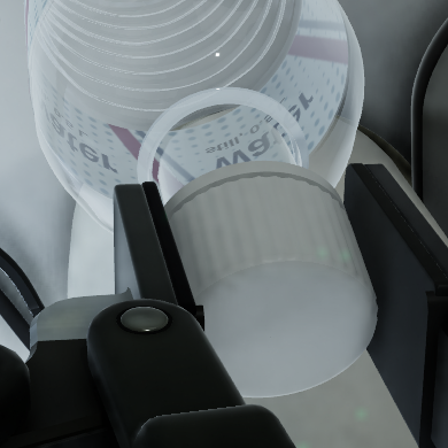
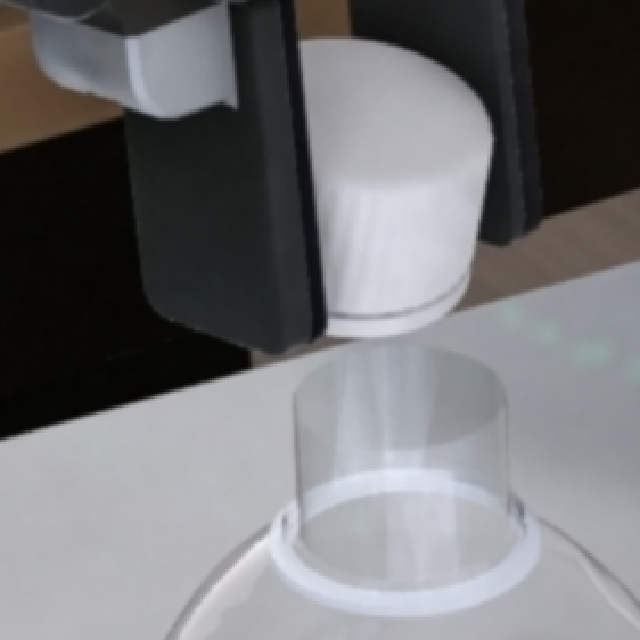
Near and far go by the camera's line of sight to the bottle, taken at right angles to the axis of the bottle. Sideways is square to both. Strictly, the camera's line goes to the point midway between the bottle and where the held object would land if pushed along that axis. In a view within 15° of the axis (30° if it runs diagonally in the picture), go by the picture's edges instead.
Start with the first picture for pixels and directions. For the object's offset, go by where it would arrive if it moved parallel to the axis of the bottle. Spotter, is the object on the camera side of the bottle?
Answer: Yes

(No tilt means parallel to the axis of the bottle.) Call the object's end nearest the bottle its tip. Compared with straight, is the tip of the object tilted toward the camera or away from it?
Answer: The tip is tilted 13° toward the camera.

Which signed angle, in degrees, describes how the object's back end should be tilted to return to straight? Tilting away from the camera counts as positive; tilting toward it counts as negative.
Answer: -13°
